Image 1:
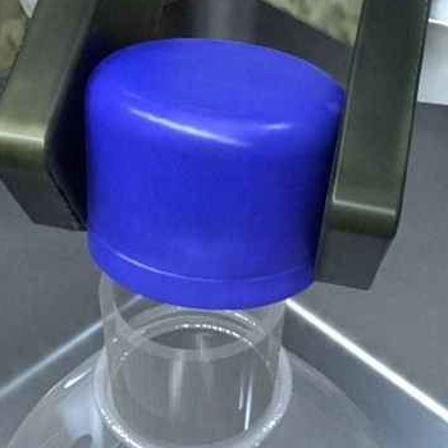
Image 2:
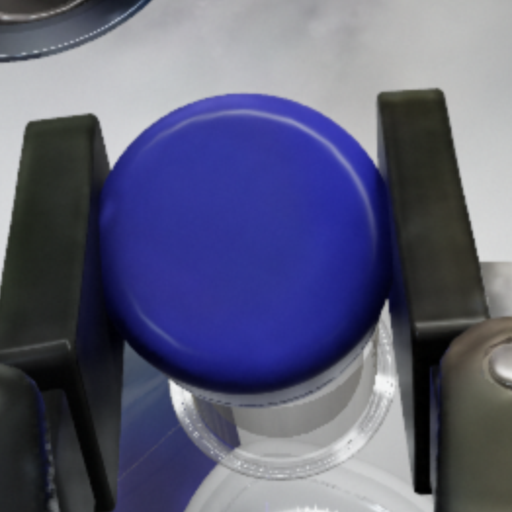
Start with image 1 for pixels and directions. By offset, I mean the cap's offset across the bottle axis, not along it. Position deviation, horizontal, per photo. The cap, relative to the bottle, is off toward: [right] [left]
Right
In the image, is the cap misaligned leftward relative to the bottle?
No
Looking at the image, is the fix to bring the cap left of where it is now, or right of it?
The fix is to bring it left.
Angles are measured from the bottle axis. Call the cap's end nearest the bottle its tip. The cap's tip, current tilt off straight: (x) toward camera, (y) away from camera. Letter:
x
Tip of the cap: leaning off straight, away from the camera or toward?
Toward
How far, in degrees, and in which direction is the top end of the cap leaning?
3° to the right
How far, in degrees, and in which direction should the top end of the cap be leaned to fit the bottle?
3° to the left
